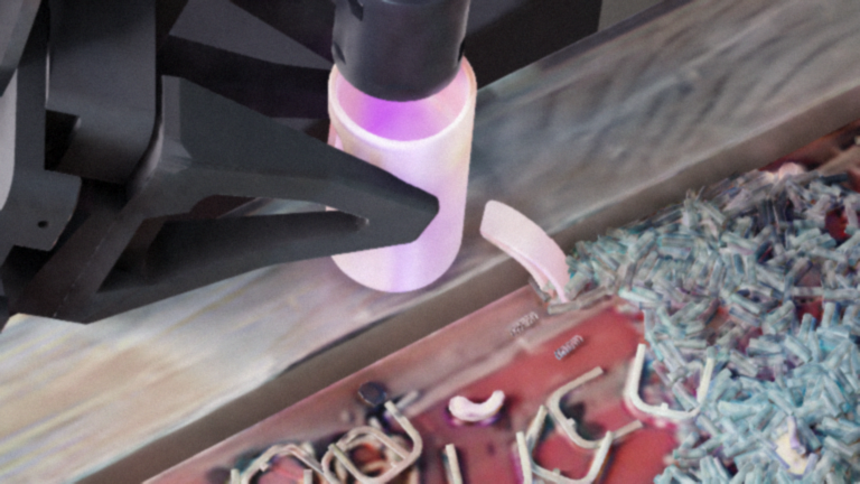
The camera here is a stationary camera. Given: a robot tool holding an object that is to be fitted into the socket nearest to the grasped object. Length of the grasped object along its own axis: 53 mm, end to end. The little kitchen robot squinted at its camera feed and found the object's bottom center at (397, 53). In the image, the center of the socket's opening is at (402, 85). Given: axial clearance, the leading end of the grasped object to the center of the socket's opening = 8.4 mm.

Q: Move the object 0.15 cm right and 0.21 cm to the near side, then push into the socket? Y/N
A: No. Tilt the object's top 2 degrees left and 3 degrees to the near side, pivoting on its bottom. Then make that move, and guide it straight in.
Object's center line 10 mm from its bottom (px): (400, 22)
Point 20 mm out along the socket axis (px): (406, 27)
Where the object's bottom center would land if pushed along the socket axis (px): (395, 76)
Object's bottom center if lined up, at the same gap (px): (404, 61)
